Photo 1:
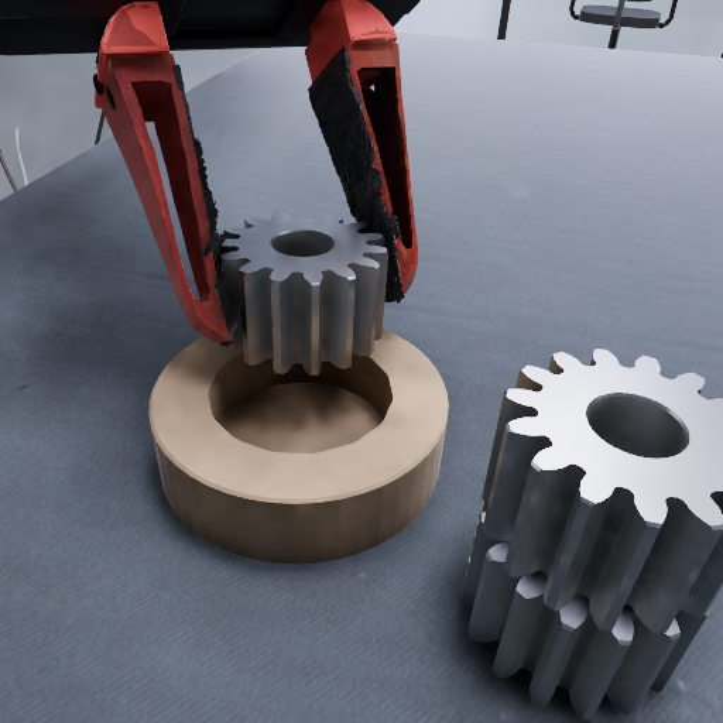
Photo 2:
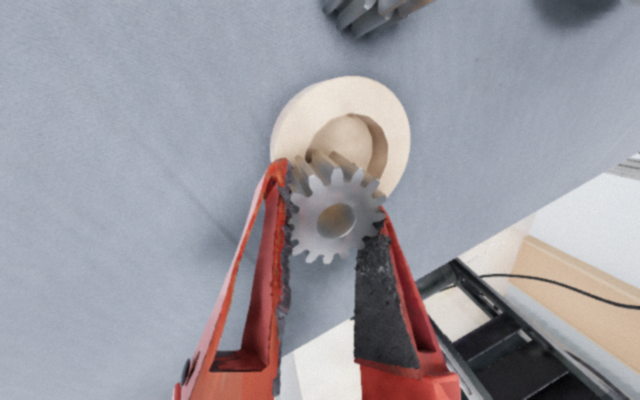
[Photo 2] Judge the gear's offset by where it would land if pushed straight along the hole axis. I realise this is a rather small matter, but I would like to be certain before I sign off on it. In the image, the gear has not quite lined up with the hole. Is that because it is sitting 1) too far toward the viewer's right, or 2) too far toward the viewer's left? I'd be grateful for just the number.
2
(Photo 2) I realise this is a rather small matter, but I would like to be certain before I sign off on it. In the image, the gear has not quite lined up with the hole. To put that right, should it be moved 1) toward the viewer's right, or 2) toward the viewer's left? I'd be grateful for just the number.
1
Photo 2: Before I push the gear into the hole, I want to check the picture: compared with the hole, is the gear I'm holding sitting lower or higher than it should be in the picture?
lower
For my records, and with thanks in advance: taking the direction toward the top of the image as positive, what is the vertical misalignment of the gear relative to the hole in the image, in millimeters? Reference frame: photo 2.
-12.1 mm
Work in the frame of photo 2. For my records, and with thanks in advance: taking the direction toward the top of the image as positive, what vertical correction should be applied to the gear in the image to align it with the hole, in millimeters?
+12.1 mm
